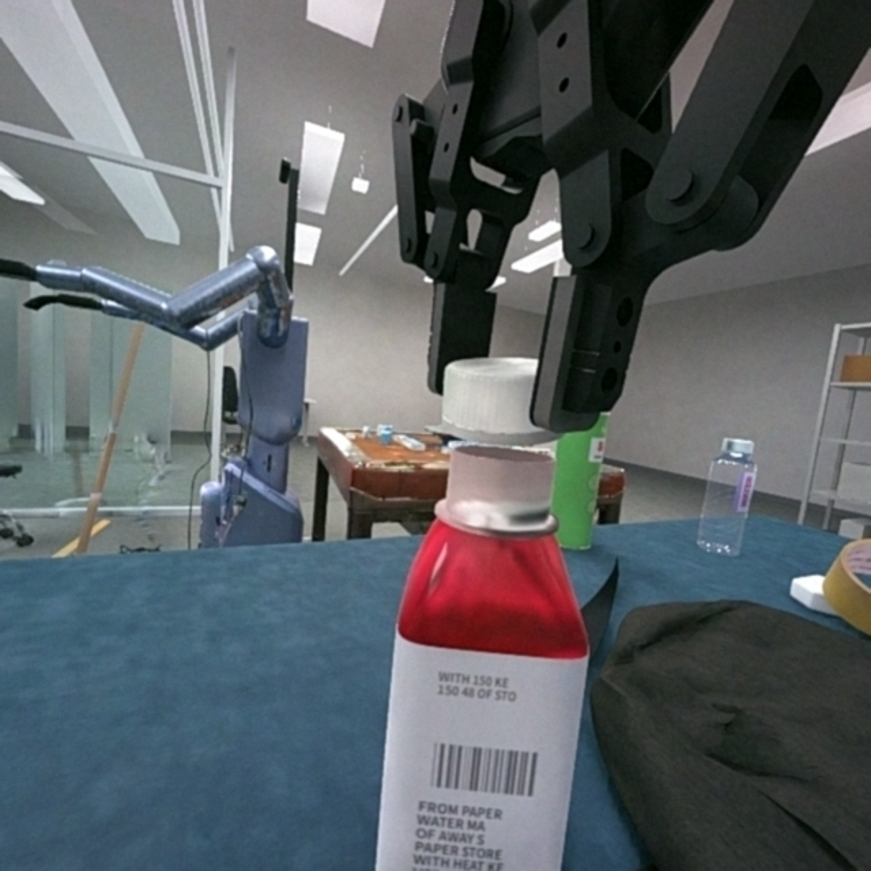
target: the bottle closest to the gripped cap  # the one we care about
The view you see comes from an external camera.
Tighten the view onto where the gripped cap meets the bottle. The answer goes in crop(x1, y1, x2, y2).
crop(380, 270, 610, 500)
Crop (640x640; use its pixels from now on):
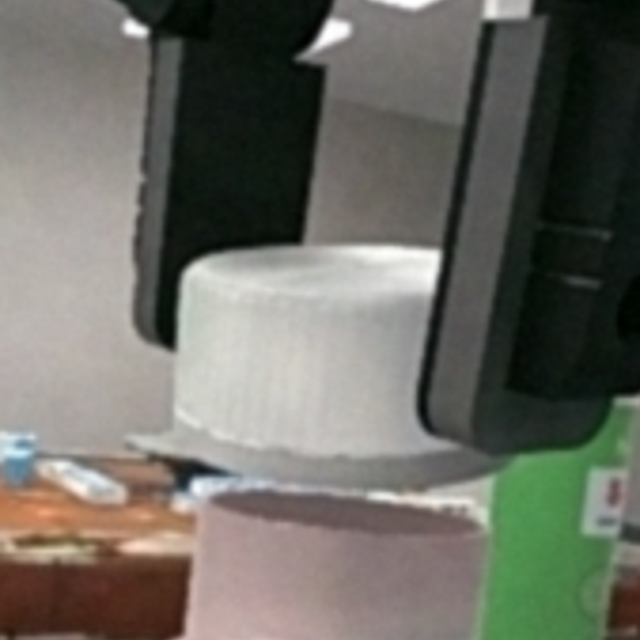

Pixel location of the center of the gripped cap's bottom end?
(343, 433)

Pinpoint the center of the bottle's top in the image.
(343, 509)

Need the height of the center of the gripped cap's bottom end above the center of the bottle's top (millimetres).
8.9

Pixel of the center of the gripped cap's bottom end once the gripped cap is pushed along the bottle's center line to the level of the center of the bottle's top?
(335, 506)

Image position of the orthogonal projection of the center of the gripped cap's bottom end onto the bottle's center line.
(352, 435)

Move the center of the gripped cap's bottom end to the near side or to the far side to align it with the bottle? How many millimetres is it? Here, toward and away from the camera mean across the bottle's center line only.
Unclear from this view: probably between 12.0 mm to the near side and 3.0 mm to the far side. I'd look again from closer, or from another side.

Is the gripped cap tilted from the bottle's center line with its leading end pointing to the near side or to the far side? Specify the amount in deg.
14° to the far side

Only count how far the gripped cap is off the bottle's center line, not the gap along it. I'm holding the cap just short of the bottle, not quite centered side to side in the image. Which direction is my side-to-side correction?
Rightward.

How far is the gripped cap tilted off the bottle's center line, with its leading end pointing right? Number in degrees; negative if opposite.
3

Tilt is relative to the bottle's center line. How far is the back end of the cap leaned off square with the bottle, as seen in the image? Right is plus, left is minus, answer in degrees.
-3°
